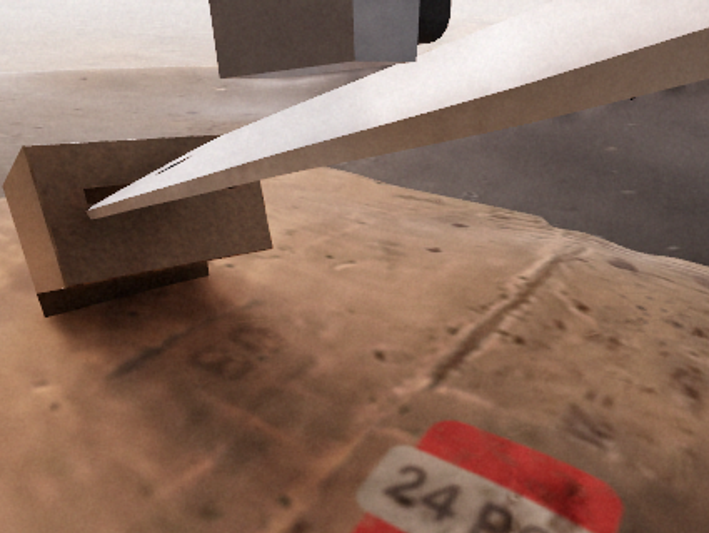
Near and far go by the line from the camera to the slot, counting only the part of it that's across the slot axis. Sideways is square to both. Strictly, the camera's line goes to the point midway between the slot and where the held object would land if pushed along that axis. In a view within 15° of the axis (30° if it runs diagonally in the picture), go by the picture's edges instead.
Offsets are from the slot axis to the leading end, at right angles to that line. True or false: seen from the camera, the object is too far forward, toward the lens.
True
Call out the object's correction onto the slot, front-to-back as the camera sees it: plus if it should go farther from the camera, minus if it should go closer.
+2.6 mm
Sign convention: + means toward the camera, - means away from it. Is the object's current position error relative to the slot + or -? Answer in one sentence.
The error is +.
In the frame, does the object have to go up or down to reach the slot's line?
It has to go down in the frame.
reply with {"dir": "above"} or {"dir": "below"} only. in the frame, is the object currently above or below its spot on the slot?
{"dir": "above"}
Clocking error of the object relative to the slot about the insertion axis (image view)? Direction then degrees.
CCW 20.0 deg
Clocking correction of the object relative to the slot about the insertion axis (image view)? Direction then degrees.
CW 20.0 deg
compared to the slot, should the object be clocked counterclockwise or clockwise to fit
clockwise
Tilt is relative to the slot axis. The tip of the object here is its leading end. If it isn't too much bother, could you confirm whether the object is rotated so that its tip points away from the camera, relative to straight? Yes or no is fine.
Yes
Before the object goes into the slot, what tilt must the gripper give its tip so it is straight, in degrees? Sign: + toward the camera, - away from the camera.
+3.5°
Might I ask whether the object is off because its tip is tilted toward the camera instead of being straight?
No
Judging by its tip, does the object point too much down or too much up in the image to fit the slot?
up
